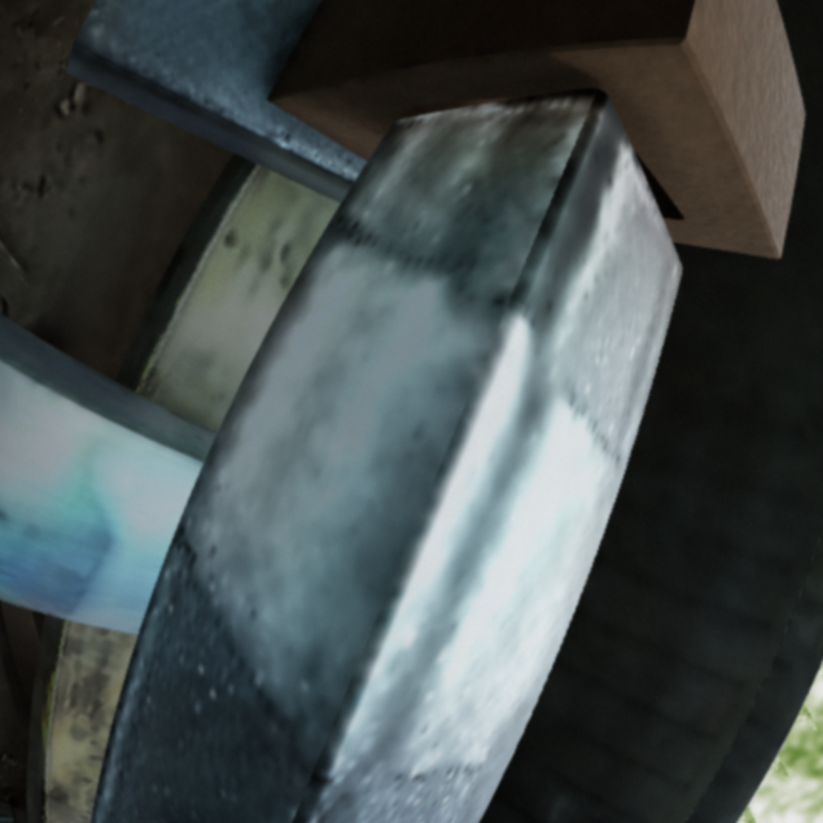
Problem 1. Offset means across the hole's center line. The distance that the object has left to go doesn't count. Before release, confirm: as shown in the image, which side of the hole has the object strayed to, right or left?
Right

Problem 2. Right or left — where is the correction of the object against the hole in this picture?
Left

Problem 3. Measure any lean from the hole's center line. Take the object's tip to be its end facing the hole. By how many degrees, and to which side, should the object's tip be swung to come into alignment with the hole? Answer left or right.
4 degrees, left

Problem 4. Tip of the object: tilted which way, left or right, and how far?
4° to the right

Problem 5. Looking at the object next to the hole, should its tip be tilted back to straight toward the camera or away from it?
Its tip should be tilted back toward the camera.

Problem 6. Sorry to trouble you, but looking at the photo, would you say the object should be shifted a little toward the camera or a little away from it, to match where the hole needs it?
away
